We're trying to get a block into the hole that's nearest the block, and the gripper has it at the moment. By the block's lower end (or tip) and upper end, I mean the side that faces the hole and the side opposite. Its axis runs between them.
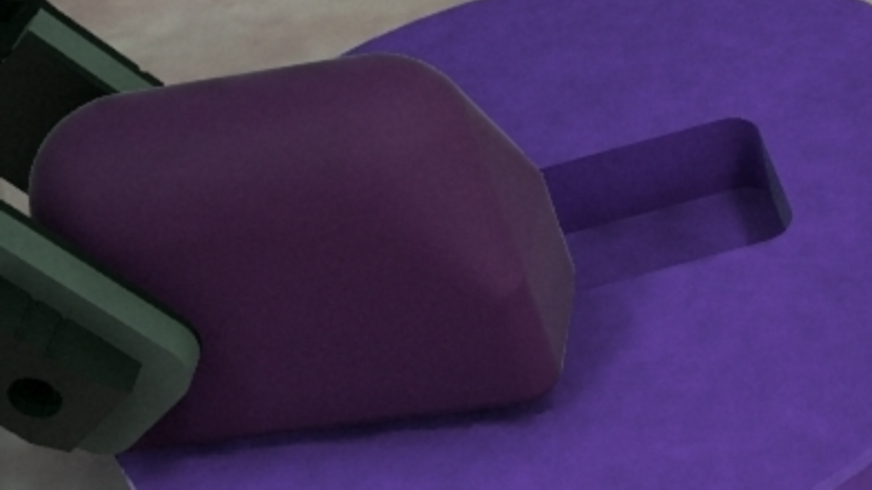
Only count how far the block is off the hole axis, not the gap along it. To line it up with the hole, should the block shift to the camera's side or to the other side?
the other side
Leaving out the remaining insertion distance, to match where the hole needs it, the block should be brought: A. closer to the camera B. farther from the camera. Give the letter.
B
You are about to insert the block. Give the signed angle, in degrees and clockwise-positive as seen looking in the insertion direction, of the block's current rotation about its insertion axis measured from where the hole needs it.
+14°
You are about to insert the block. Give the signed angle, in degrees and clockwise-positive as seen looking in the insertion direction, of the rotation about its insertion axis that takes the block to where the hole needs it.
-14°
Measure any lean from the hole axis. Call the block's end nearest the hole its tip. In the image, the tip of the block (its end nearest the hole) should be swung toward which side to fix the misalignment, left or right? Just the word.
left
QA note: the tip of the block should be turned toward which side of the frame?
Left
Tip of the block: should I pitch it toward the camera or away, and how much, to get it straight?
Away, 2°
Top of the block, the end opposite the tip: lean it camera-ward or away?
Camera-ward
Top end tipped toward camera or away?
away
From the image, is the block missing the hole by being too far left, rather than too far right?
Yes
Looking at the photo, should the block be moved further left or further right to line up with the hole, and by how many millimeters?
Further right, 32.1 mm
